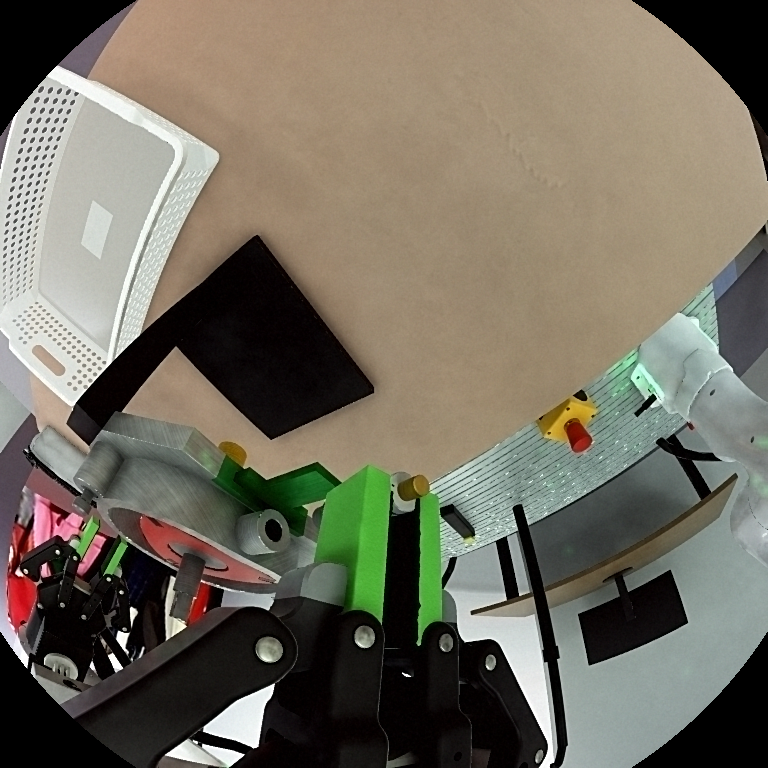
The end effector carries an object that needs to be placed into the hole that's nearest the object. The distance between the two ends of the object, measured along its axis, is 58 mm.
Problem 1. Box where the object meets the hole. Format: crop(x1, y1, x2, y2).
crop(240, 490, 340, 590)
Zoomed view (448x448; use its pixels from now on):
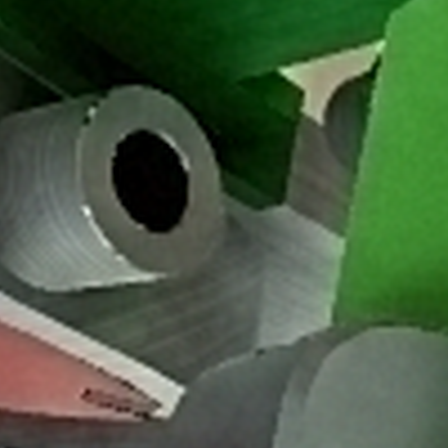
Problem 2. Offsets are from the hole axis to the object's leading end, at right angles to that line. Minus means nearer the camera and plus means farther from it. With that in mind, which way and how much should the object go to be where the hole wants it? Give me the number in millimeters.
-2.1 mm
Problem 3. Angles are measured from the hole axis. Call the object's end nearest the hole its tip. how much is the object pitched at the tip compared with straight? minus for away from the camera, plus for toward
-25°
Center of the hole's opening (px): [153, 180]
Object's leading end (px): [371, 128]
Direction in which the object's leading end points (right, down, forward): [-0.60, 0.47, 0.64]
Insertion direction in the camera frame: [-0.86, 0.41, 0.29]
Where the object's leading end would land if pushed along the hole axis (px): [167, 178]
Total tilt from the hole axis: 25°
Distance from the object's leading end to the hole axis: 0.0022 m
